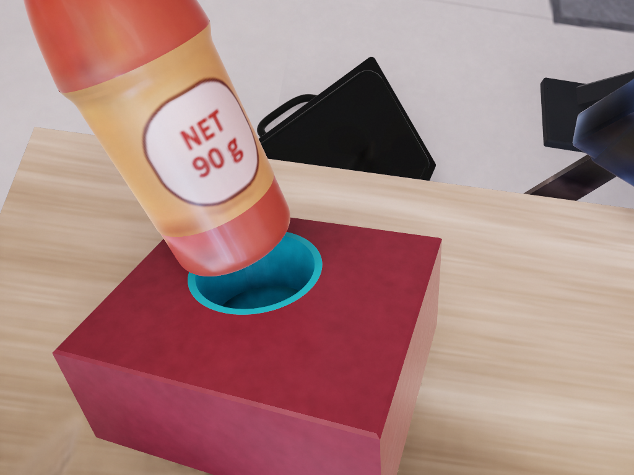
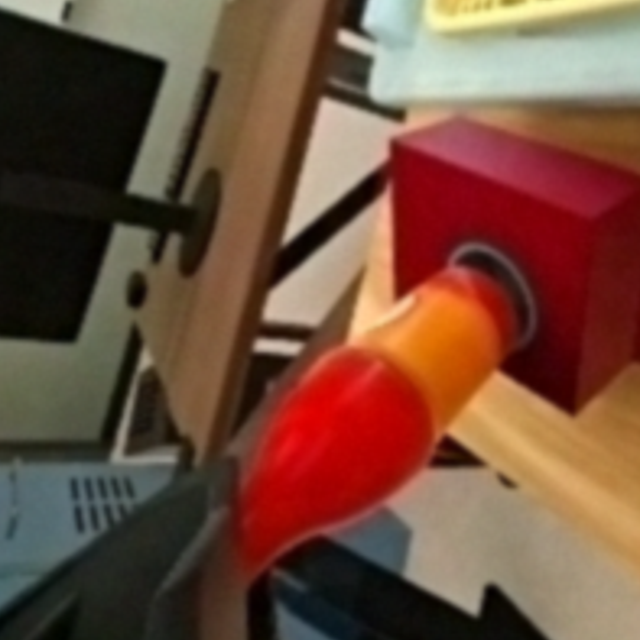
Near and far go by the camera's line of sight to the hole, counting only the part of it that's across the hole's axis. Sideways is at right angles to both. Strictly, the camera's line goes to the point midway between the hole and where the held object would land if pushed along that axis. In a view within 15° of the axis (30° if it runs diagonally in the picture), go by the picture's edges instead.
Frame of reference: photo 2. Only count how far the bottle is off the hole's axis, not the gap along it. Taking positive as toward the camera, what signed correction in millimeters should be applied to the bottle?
-2.8 mm
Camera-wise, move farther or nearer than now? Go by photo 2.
Farther
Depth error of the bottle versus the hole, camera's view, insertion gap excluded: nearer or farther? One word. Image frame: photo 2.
nearer
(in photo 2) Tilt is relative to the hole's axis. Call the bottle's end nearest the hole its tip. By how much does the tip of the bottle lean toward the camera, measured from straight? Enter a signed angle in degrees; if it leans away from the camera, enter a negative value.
-14°
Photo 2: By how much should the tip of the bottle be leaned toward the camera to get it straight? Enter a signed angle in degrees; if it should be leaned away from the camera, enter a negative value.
14°
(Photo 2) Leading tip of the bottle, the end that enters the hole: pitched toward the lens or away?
Away
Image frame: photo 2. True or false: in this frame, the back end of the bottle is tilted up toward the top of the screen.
False
